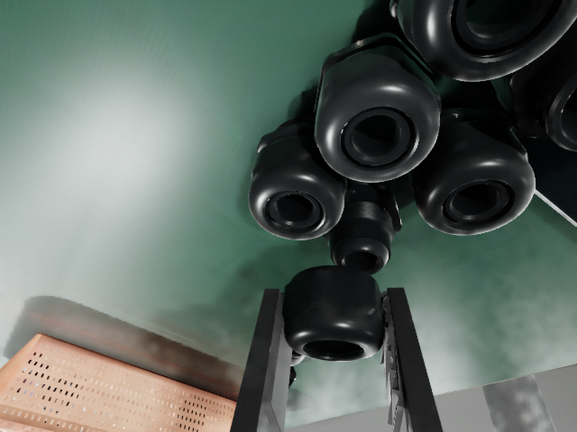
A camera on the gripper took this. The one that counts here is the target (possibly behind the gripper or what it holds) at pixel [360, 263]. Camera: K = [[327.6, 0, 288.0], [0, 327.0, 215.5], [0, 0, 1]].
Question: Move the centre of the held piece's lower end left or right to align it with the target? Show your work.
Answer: Leading end at x=333, y=287, target at x=360, y=263
Gap along the axis ≈ 13.1 mm
Pushed straight on, it lands at x=333, y=263
Its miss has a component of 27.3 px left
Scale that way ≈ 2.23 px/mm
Offset = 27.3 / 2.23 = 12.2 mm
=> Right

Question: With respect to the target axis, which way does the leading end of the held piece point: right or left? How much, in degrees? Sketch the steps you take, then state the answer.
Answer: Leading end at x=333, y=287
20 mm back along its center line: x=333, y=334
If it were straight, that would be at x=332, y=331
The difference has a component of 0.4 px right
At about 2.6 px/mm, that's 0.4 / 2.6 = 0.2 mm
Its rear end leans asin(0.2 / 20) = 1° that way, so its leading end points left
=> Left, 1°

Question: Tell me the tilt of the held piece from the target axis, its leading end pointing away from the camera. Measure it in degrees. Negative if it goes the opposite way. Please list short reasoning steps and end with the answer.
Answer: Leading end at x=333, y=287
20 mm back along its center line: x=333, y=334
If it were straight, that would be at x=332, y=331
The difference has a component of 2.6 px away from the camera
At about 1.2 px/mm, that's 2.6 / 1.2 = 2.2 mm
Its rear end leans asin(2.2 / 20) = 6° that way, so its leading end points towards the camera
=> -6
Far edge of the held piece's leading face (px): x=334, y=306
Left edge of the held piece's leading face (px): x=289, y=287
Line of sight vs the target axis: 53°
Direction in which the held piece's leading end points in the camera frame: [0.08, -0.77, 0.63]
